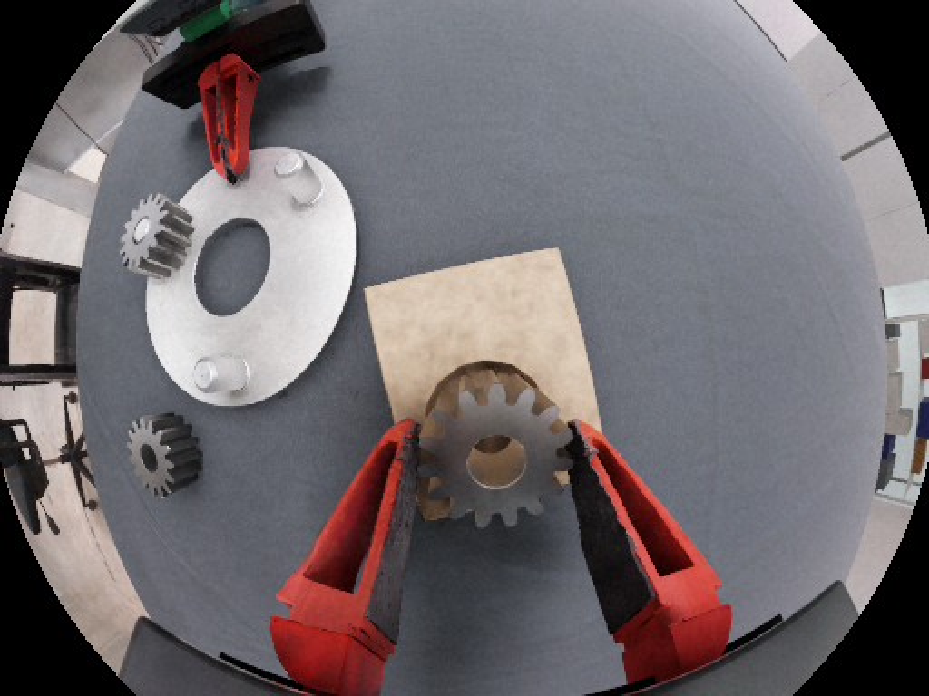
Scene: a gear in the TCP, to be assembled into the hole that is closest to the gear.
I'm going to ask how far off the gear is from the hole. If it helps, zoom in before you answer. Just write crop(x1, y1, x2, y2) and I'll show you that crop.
crop(380, 340, 600, 560)
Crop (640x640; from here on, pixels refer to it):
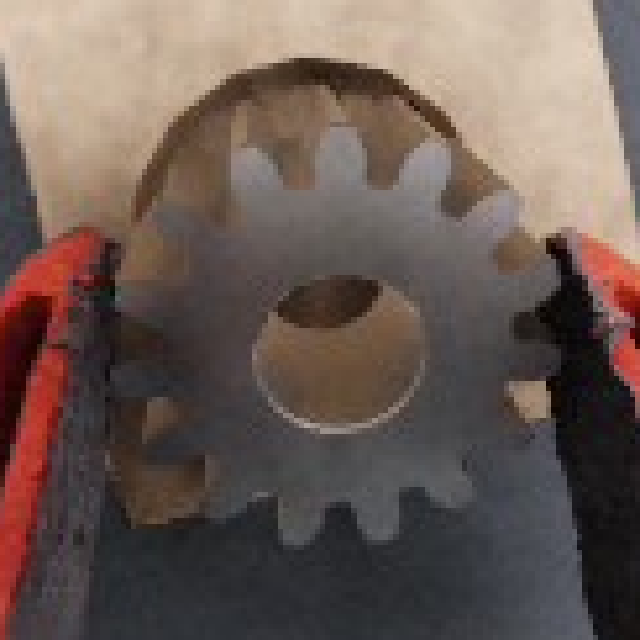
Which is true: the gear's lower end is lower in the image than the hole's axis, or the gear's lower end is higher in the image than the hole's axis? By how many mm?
2.2 mm lower
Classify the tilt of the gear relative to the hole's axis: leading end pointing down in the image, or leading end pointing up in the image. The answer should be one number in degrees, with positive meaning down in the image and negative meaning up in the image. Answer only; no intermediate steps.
-6
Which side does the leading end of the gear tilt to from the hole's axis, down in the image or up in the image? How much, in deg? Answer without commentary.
6° up
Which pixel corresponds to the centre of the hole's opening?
(313, 243)
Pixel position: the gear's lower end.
(321, 268)
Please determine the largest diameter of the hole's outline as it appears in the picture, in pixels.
365
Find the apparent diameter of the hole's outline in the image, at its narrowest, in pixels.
352
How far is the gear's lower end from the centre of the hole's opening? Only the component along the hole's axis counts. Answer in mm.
Hard to tell from nearly end-on: roughly 1 to 13 mm. A look from the side would settle it.
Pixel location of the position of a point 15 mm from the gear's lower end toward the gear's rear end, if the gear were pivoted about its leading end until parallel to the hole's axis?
(341, 299)
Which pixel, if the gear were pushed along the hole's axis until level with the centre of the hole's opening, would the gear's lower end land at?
(317, 261)
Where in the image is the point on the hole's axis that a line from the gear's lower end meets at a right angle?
(317, 249)
